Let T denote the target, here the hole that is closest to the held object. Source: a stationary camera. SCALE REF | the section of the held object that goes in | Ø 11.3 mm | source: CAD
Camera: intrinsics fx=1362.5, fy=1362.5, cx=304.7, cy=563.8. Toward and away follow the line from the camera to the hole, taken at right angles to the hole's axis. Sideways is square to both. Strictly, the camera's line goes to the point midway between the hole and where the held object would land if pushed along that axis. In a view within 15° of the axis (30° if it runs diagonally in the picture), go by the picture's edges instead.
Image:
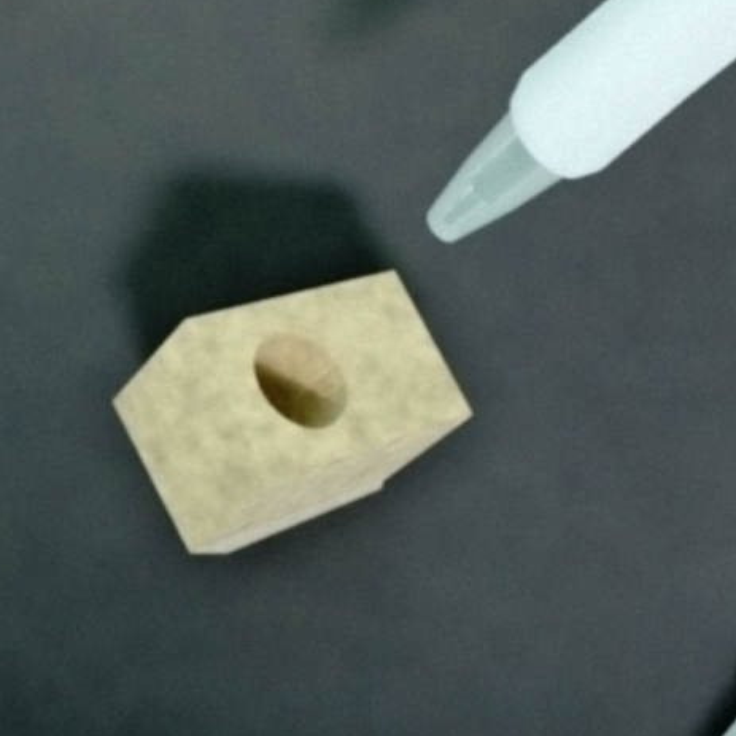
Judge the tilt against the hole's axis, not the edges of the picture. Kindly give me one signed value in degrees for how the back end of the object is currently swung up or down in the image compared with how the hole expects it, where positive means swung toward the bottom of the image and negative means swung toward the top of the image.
+2°

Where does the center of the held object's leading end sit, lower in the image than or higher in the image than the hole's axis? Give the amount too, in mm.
2 mm higher

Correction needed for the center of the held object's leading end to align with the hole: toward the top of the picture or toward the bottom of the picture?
down

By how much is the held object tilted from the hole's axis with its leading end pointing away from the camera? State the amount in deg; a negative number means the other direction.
0

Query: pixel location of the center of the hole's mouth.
[301, 379]

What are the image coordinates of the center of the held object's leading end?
[443, 224]

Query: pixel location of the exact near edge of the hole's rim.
[271, 407]

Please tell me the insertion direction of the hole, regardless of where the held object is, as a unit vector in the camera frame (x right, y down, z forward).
[-0.52, 0.37, 0.77]

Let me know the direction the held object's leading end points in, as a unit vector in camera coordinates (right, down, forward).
[-0.55, 0.35, 0.76]

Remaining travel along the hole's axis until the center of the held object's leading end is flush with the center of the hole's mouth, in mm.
30 mm

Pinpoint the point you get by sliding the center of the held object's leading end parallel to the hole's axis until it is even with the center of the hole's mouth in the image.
[296, 361]

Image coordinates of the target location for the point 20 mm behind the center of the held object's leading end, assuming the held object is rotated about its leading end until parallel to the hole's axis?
[567, 107]

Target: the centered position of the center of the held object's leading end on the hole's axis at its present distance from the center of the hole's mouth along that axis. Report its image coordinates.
[449, 244]
